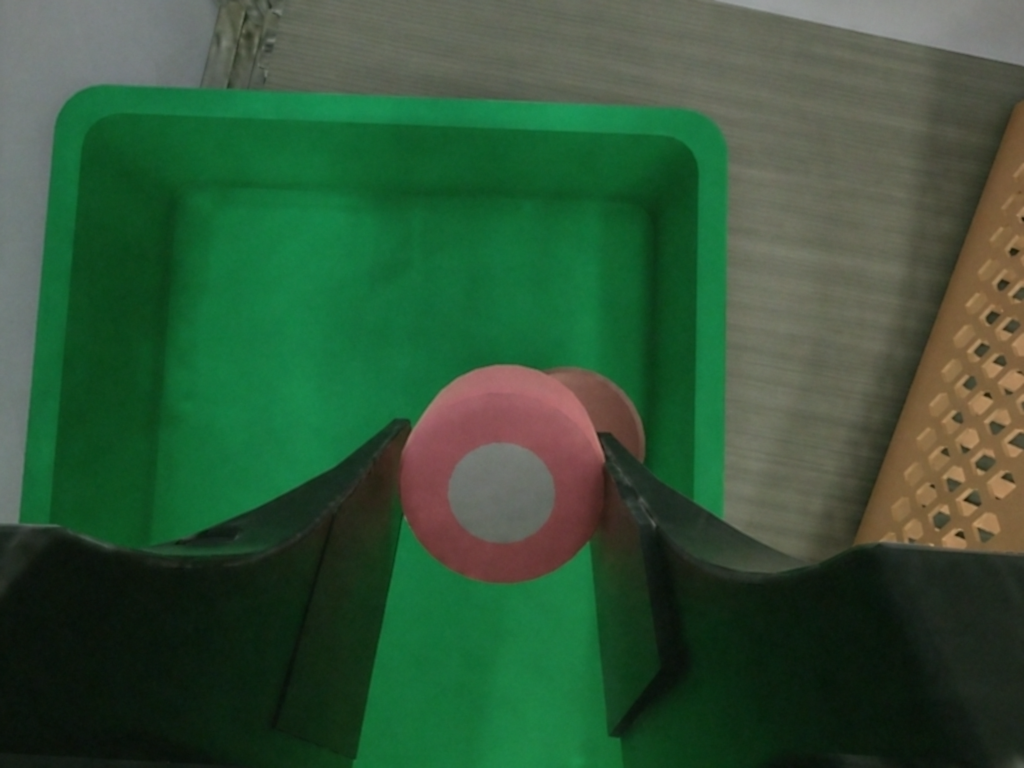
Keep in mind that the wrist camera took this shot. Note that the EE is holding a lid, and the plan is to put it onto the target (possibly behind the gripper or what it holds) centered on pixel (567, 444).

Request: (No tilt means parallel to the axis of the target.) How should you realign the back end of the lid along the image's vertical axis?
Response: Tilt it up
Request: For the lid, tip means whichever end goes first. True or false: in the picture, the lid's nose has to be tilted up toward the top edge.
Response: False
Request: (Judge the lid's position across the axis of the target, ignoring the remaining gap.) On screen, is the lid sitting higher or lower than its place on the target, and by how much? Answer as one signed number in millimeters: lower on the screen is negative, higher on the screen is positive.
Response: -2 mm
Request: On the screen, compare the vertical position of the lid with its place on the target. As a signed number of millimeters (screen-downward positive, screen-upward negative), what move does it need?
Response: -2 mm
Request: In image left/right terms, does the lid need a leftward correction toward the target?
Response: No
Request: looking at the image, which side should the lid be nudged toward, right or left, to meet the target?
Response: right
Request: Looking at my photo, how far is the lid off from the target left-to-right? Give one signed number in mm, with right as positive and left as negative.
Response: -16 mm
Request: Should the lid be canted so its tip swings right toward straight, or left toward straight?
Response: Left
